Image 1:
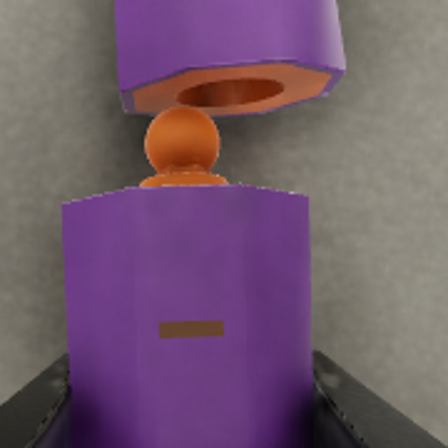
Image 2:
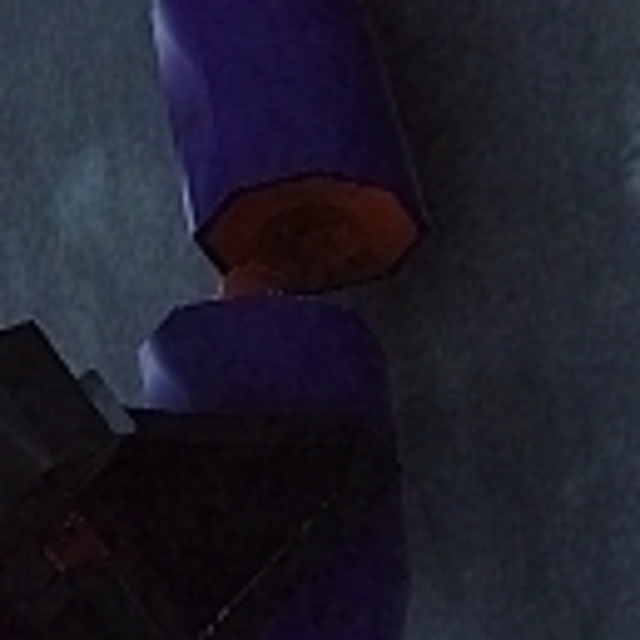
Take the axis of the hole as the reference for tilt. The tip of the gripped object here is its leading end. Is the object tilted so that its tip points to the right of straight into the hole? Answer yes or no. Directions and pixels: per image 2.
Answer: yes
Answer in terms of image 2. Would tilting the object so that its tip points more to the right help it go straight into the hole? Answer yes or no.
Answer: no
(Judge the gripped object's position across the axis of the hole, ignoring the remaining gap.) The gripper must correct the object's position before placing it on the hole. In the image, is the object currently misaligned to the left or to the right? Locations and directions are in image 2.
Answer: To the left
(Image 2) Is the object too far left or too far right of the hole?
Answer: left
